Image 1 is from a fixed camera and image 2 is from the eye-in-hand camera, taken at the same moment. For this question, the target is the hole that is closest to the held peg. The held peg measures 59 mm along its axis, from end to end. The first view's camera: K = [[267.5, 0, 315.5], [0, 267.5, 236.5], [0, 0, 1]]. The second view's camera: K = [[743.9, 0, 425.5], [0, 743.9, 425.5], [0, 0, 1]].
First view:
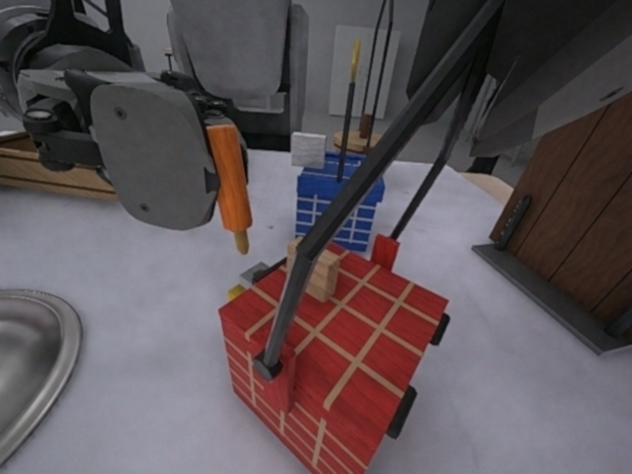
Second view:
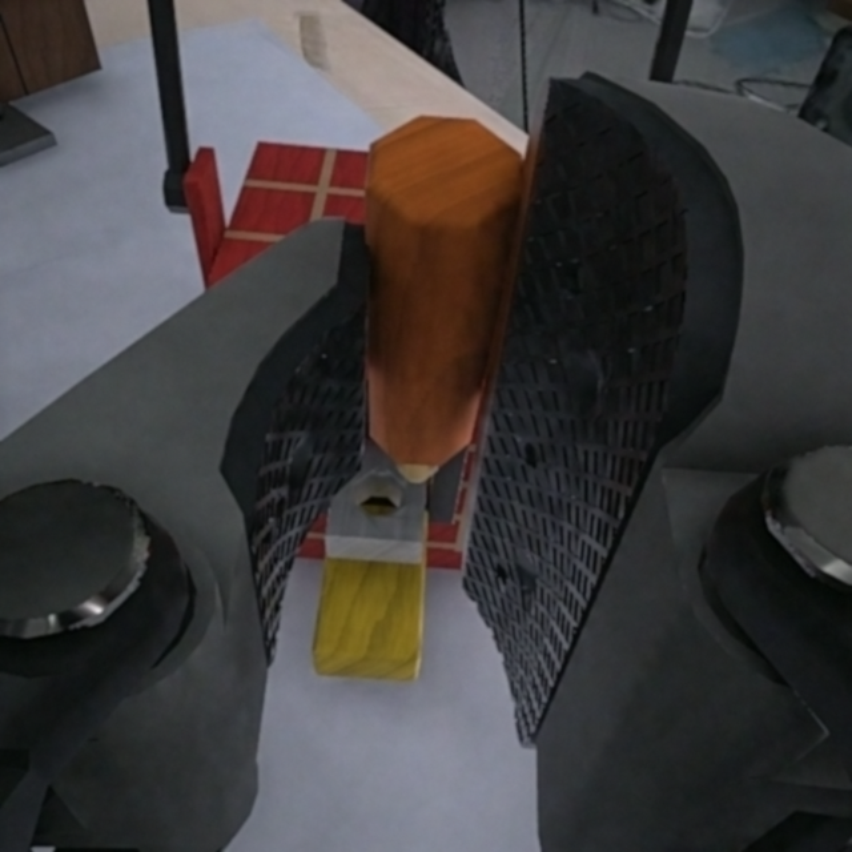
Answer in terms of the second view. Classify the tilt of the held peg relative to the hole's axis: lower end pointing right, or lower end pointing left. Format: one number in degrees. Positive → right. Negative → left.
+1
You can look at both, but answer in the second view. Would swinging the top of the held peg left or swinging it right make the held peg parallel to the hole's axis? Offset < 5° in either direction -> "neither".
neither
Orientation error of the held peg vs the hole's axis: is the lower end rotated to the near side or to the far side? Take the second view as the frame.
Far side
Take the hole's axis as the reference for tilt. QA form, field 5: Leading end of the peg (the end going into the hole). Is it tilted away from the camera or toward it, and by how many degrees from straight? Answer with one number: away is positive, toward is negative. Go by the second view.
10°
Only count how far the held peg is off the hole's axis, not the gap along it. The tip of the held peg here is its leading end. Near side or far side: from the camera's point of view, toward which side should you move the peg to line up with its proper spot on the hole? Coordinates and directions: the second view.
Far side
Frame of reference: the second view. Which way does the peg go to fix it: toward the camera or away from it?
Away from the camera, 5.6 mm.
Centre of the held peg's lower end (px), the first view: (244, 253)
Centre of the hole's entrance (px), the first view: (261, 275)
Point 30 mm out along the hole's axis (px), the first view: (259, 227)
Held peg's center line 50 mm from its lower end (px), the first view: (223, 149)
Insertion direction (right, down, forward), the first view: [-0.08, 0.83, 0.56]
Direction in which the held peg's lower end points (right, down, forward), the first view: [0.05, 0.89, 0.46]
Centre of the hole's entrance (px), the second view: (378, 494)
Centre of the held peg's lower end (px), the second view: (415, 473)
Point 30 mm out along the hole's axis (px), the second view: (384, 373)
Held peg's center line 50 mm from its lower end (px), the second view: (438, 239)
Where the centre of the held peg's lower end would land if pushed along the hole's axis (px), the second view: (410, 524)
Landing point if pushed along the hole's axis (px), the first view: (246, 275)
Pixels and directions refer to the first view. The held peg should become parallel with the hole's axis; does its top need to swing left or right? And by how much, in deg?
Right, 6°
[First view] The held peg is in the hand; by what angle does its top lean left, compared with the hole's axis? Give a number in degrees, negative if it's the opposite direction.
+6
